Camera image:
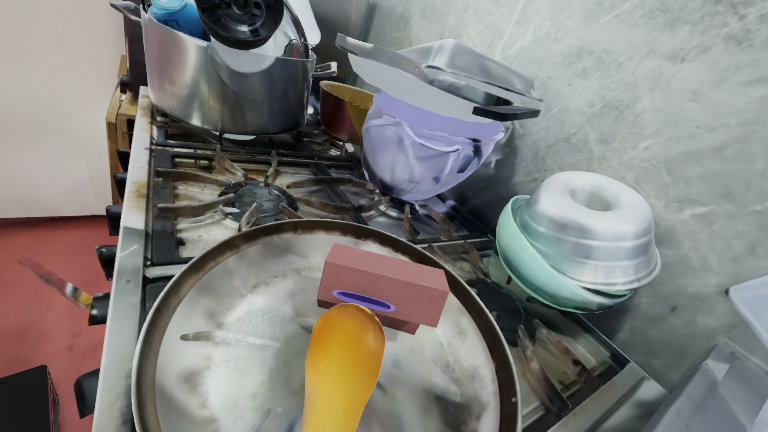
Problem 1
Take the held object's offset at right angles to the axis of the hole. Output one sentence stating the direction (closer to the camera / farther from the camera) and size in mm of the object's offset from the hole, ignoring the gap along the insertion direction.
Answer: The object is 2.0 mm closer to the camera.
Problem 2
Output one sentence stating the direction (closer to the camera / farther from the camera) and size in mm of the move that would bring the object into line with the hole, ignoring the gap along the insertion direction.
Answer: Move it 2.0 mm farther from the camera.
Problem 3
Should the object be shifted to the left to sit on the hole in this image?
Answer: No
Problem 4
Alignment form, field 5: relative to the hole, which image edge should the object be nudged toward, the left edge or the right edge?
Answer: Right edge
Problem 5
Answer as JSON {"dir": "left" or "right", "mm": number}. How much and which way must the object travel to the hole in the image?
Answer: {"dir": "right", "mm": 4.1}
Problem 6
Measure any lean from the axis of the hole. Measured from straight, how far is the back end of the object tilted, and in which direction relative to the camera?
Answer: 4°, away from the camera
